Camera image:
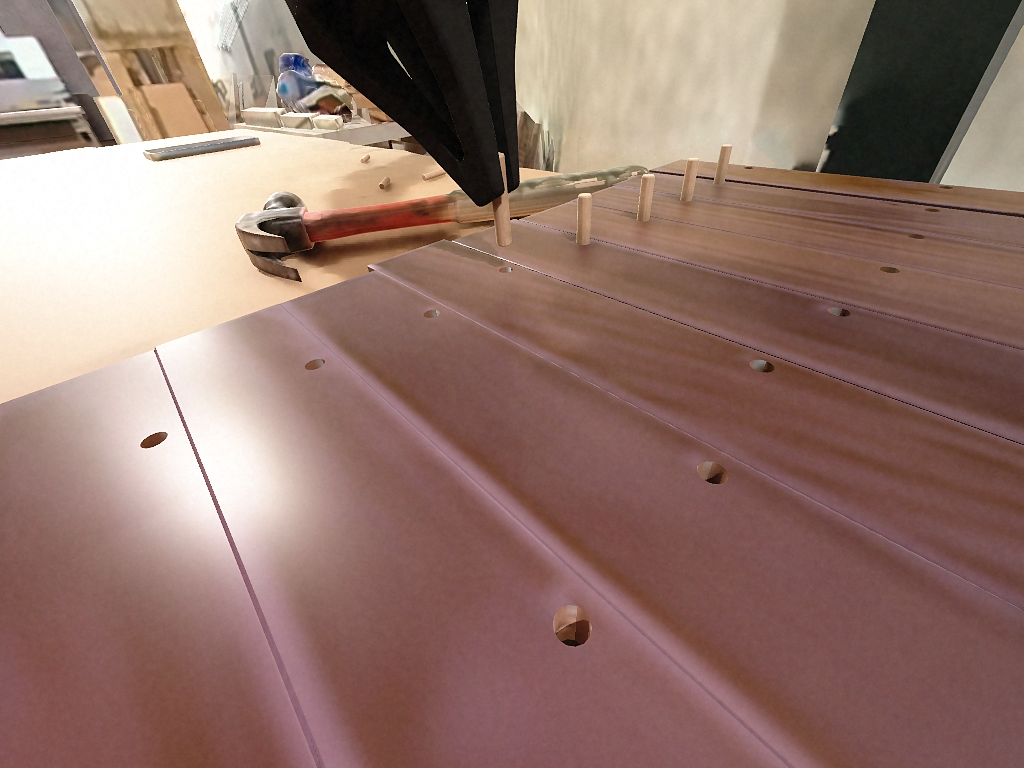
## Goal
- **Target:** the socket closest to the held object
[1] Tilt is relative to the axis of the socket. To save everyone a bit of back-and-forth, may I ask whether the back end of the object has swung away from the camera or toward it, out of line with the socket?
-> Toward

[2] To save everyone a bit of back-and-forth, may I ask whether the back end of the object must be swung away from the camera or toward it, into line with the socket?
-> Away
